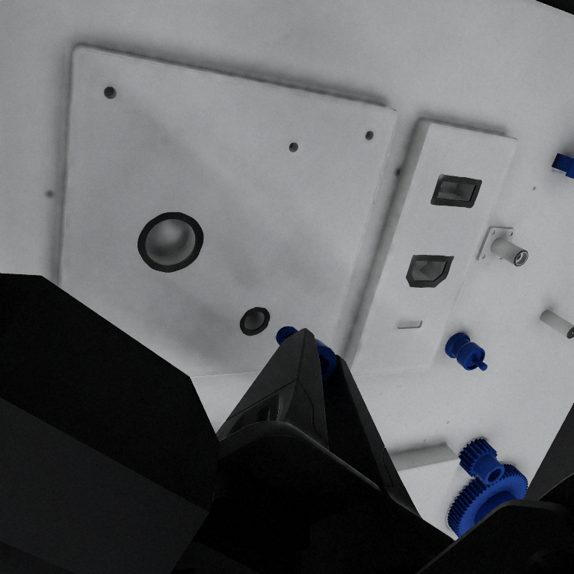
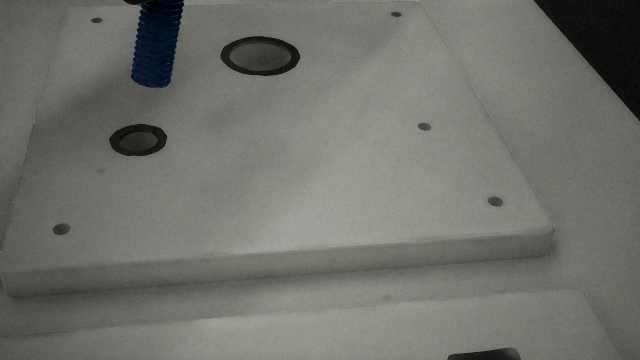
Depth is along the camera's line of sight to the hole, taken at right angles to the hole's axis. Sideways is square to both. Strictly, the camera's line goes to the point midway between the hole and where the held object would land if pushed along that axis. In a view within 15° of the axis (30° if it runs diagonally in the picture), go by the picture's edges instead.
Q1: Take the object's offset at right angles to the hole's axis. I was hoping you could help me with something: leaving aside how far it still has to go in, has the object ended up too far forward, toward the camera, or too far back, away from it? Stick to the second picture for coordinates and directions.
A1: forward

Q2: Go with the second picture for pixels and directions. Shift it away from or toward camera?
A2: Away

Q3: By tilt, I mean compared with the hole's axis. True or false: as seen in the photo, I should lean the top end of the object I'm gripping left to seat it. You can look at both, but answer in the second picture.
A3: True

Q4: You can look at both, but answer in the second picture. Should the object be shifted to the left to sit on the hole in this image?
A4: Yes

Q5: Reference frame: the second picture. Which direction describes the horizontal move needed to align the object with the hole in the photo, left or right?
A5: Left

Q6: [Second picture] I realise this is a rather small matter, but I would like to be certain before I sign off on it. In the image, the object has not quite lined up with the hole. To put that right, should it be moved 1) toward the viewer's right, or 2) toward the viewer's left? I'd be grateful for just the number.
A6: 2

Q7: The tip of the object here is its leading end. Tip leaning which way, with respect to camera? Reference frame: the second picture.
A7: Toward the camera.
